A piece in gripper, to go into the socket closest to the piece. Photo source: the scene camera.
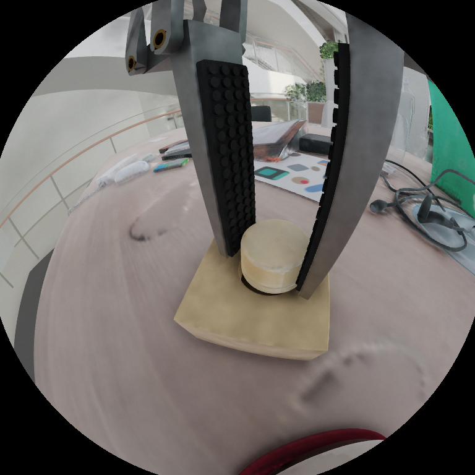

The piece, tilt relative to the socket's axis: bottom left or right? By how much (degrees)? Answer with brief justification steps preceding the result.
Bottom at (273, 265)
10 mm back along its center line: (275, 251)
If it were straight, that would be at (273, 251)
The difference has a component of 1.6 px right
At about 2.34 px/mm, that's 1.6 / 2.34 = 0.7 mm
Its top leans asin(0.7 / 10) = 4° that way, so its bottom points left
Answer: 4 degrees left

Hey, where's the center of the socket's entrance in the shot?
(270, 266)

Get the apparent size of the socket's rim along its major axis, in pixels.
64

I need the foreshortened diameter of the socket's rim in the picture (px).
52

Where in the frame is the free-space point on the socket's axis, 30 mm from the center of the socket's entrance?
(269, 215)

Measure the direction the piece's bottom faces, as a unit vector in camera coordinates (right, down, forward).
[0.08, 0.72, 0.69]

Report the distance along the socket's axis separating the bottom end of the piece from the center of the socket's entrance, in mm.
1.3

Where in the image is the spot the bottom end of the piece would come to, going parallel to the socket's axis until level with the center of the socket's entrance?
(273, 267)

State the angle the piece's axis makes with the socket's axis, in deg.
4
